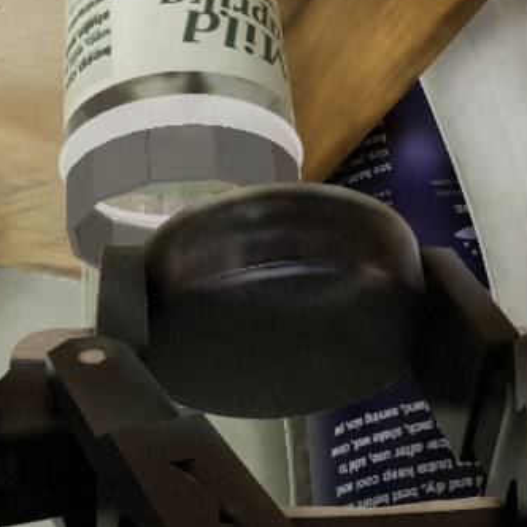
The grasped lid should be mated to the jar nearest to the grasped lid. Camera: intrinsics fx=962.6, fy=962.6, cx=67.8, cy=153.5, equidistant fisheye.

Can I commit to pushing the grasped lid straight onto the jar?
No. Swing the grasped lid's tail end 11 deg further from the camera, pivoting on its leading end. Shift the grasped lid 15.9 mm to the left and 6.1 mm further from the camera. Then slide it straight on.
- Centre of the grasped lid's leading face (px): (275, 275)
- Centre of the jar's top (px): (185, 236)
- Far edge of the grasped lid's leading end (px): (276, 350)
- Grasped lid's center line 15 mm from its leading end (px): (283, 348)
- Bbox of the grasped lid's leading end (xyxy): [130, 180, 418, 350]
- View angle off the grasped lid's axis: 55 deg
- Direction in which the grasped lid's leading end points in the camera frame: [0.04, -0.73, 0.68]
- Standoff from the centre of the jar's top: 12.5 mm
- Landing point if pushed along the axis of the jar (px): (269, 213)
